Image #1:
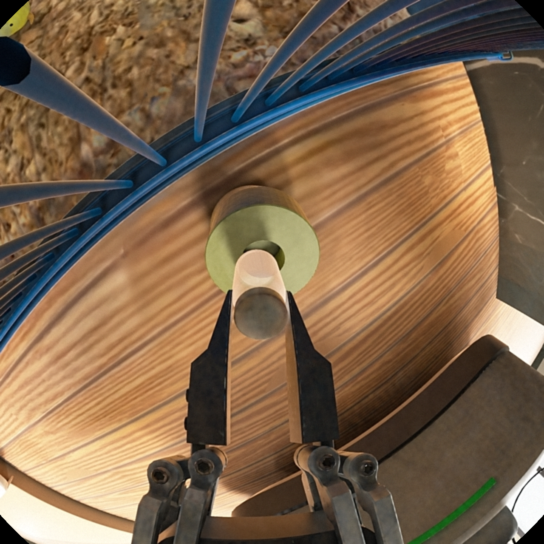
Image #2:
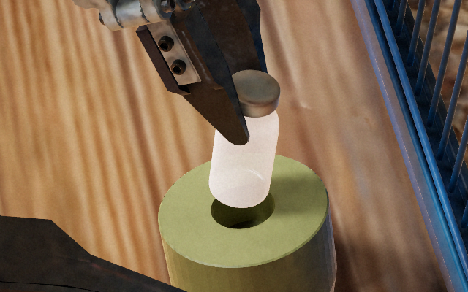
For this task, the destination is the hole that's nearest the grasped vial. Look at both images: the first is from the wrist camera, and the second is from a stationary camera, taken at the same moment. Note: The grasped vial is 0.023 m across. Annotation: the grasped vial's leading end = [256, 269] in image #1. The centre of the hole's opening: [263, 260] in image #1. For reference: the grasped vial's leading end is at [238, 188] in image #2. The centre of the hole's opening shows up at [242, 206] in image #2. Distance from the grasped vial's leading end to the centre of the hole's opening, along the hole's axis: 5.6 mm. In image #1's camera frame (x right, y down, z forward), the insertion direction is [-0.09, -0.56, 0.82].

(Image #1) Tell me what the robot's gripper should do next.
Tilt the grasped vial's rear end 14° farther from the camera, pivoting on its leading end. Move the grasped vial 4.1 mm right and 1.9 mm closer to the camera. Then guide it straight in.
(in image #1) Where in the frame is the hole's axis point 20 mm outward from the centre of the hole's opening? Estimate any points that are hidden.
[265, 281]
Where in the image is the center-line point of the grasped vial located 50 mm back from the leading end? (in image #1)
[260, 316]
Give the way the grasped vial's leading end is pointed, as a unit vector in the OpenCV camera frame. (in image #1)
[-0.09, -0.35, 0.93]
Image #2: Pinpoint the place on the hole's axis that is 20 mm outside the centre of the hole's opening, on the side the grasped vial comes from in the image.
[236, 167]
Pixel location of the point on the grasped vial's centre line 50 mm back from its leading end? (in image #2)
[253, 90]
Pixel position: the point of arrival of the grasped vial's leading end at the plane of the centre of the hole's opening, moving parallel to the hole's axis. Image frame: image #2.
[240, 199]
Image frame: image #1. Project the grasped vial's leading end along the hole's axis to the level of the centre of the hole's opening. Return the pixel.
[256, 263]
